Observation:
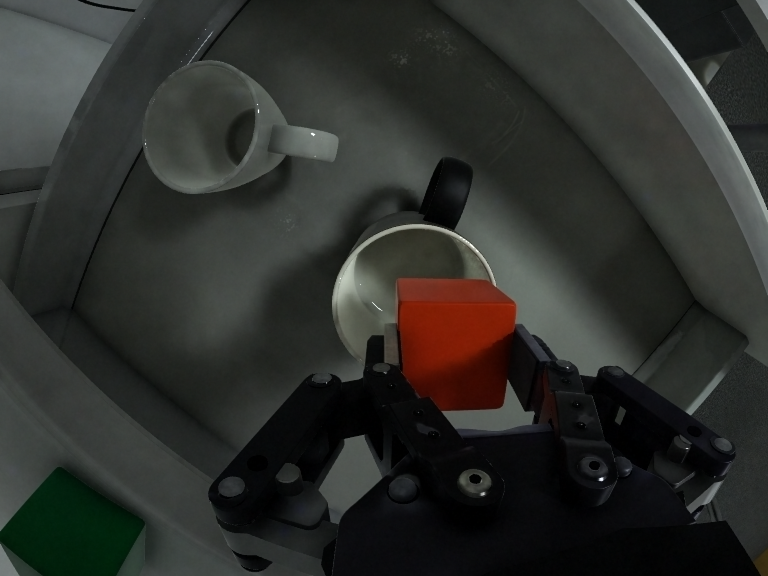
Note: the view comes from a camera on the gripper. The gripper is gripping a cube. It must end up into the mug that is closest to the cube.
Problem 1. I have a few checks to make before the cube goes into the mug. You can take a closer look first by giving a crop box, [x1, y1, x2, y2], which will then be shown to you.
[260, 150, 580, 470]
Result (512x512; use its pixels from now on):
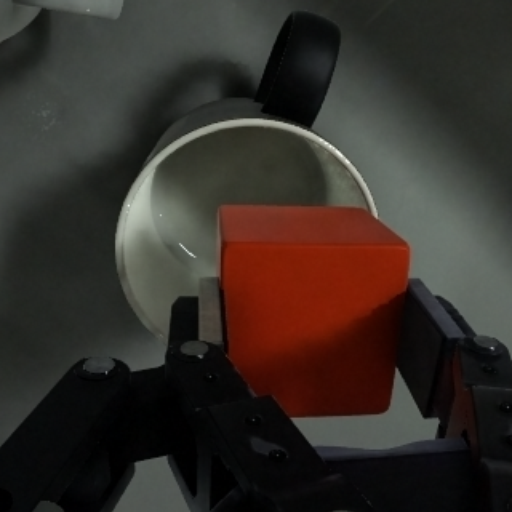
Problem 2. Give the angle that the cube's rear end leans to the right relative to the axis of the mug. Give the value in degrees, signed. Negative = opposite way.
+2
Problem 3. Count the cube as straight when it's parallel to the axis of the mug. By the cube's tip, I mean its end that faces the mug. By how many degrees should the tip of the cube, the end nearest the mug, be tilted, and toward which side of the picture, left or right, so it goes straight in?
2° to the right
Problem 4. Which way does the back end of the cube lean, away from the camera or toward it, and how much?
Toward the camera, 4 degrees.
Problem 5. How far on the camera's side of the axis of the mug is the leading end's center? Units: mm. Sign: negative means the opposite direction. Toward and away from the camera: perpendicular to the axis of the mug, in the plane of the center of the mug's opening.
-11
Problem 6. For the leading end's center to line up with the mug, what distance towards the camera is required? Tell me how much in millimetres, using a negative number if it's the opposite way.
+11
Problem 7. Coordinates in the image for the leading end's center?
(288, 278)
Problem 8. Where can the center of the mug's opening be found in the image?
(249, 253)
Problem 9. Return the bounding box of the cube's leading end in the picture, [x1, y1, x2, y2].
[213, 203, 364, 346]
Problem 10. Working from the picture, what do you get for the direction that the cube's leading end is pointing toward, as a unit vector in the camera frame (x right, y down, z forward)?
[0.00, -0.22, 0.98]
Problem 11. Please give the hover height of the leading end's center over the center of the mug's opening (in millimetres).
3
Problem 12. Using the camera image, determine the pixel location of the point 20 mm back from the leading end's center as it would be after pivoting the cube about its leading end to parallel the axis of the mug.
(296, 302)
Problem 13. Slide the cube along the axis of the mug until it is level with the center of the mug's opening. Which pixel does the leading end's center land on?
(287, 275)
